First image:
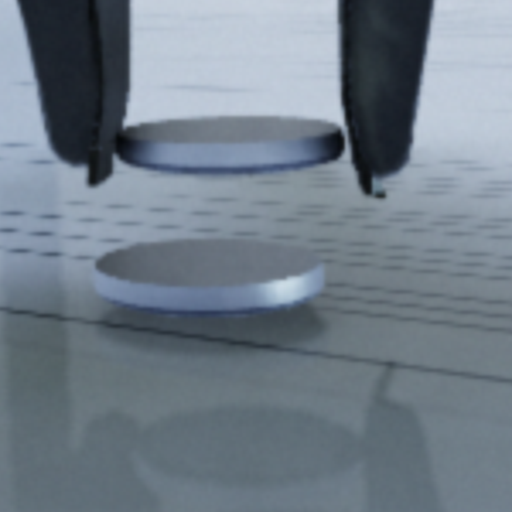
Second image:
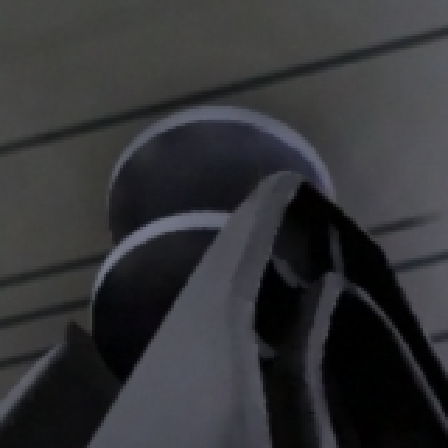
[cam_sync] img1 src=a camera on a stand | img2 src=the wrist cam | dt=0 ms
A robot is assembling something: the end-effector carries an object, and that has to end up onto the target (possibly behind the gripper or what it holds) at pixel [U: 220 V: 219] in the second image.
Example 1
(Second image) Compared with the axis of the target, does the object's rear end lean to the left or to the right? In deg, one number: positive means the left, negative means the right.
0
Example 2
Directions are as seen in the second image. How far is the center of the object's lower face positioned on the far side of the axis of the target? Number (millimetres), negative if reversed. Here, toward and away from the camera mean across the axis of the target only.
+3.2
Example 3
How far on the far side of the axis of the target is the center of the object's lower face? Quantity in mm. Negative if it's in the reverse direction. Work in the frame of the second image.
+3.2
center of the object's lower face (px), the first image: (229, 163)
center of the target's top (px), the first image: (205, 260)
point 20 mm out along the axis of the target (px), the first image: (192, 36)
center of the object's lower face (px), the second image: (211, 303)
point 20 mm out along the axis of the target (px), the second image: (207, 357)
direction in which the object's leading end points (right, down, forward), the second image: [0.03, -0.59, 0.81]
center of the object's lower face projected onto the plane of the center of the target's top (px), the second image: (216, 249)
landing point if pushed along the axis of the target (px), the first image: (234, 255)
